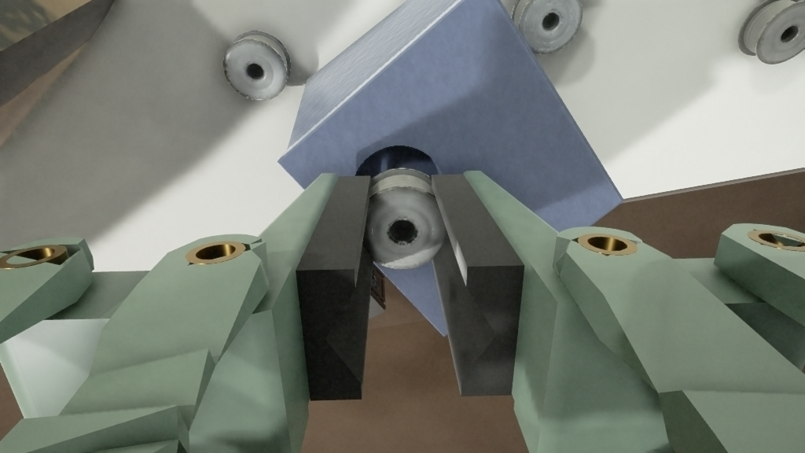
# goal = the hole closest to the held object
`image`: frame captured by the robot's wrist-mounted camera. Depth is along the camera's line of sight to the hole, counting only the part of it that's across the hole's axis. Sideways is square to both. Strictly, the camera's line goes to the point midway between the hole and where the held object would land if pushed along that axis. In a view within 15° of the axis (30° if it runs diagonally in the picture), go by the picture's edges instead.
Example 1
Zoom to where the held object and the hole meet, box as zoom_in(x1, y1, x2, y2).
zoom_in(290, 90, 460, 260)
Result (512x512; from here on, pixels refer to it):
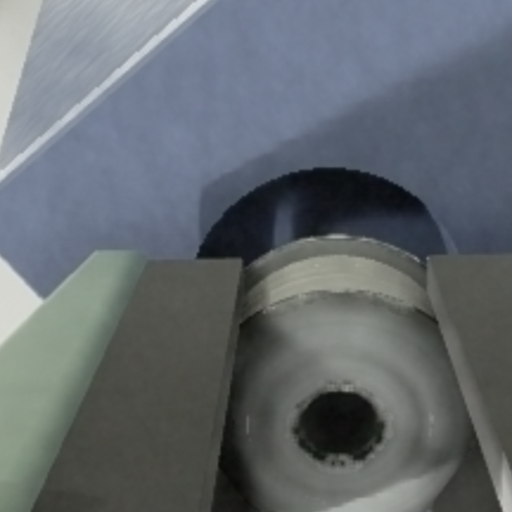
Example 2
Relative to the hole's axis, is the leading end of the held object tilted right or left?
right
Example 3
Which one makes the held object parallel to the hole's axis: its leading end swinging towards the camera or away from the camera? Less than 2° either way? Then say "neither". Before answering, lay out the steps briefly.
Leading end at (336,353)
10 mm back along its center line: (339,414)
If it were straight, that would be at (352,391)
The difference has a component of 17.3 px away from the camera
At about 12.18 px/mm, that's 17.3 / 12.18 = 1.4 mm
Its back end leans asin(1.4 / 10) = 8° that way, so its leading end points towards the camera
Answer: away
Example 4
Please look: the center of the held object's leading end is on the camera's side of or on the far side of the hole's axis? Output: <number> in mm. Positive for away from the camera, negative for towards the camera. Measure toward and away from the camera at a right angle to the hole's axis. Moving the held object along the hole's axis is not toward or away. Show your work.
Leading end at (336,353), hole at (328,309)
Gap along the axis ≈ 7.1 mm
Pushed straight in, it lands at (327,330)
Its miss has a component of 18.7 px away from the camera
Scale that way ≈ 10.78 px/mm
Offset = 18.7 / 10.78 = 1.7 mm
Answer: 1.7
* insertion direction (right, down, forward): [-0.12, -0.33, 0.94]
